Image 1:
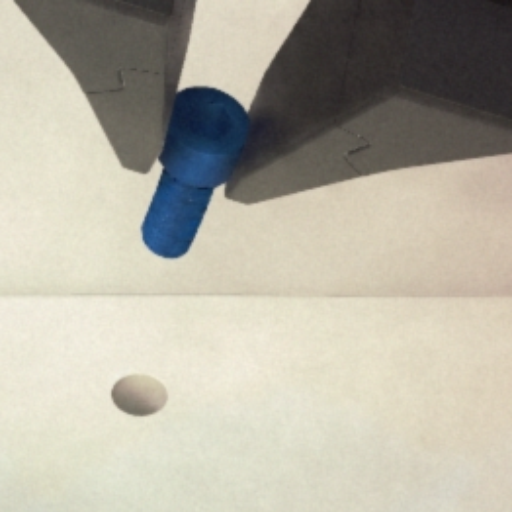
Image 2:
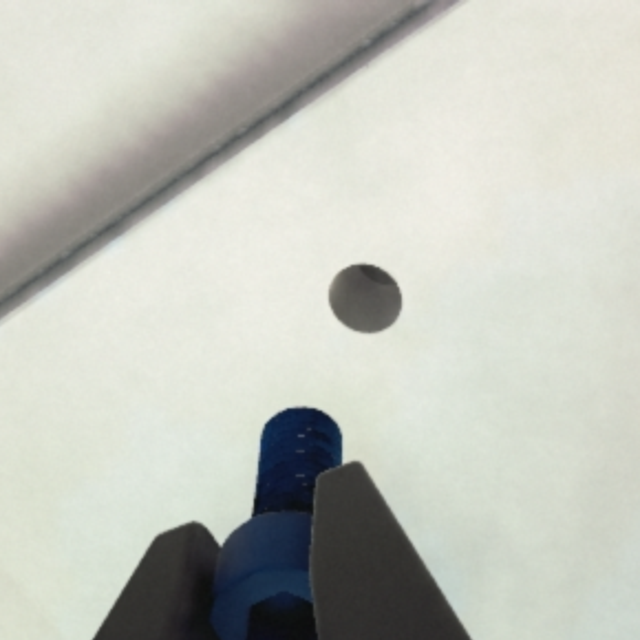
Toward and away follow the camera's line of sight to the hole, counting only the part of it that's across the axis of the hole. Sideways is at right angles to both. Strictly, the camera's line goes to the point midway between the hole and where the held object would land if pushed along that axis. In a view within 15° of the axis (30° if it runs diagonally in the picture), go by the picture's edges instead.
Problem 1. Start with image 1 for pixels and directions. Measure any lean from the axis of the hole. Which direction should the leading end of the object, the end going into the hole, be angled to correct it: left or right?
right

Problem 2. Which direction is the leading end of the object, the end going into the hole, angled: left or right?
left

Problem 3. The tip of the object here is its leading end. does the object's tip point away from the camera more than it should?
yes

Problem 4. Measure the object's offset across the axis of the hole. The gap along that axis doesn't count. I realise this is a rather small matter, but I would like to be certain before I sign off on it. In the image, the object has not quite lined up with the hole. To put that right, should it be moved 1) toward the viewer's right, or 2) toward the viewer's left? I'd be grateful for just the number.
2

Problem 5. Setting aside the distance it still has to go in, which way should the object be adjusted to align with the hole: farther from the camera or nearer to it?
Nearer

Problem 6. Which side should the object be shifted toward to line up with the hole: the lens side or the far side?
the lens side
